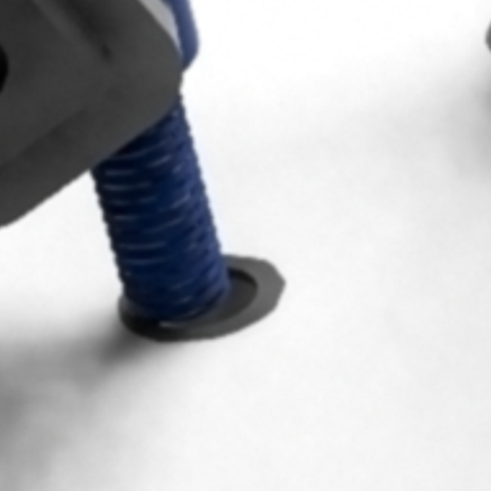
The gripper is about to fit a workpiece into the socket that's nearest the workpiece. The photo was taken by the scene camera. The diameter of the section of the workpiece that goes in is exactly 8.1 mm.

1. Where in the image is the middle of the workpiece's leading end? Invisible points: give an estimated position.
(179, 298)

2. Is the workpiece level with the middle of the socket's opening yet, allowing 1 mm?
yes

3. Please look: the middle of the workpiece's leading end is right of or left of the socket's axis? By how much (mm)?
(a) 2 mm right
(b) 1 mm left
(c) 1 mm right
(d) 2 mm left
d

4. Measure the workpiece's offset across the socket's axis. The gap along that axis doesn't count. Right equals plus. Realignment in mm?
2 mm

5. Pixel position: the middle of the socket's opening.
(201, 297)

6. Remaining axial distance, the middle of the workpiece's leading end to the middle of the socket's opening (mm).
0 mm

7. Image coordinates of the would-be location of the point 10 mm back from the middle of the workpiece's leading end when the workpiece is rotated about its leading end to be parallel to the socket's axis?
(154, 185)

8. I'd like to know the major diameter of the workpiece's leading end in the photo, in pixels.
107 px

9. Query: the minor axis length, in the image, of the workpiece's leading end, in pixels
52 px

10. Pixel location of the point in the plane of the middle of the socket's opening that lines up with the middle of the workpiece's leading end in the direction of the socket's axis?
(180, 303)

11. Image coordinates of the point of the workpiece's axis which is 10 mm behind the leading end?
(149, 185)

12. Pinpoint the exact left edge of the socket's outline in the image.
(144, 309)

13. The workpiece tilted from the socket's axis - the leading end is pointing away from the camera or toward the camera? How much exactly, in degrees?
toward, 1°

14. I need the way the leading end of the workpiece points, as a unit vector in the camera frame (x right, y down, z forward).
[0.26, 0.85, 0.46]

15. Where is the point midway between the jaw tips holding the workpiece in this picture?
(14, 21)

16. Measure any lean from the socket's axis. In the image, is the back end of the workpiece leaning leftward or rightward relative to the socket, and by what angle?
Leftward, 2°

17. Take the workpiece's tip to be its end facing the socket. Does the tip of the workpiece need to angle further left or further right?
Further left
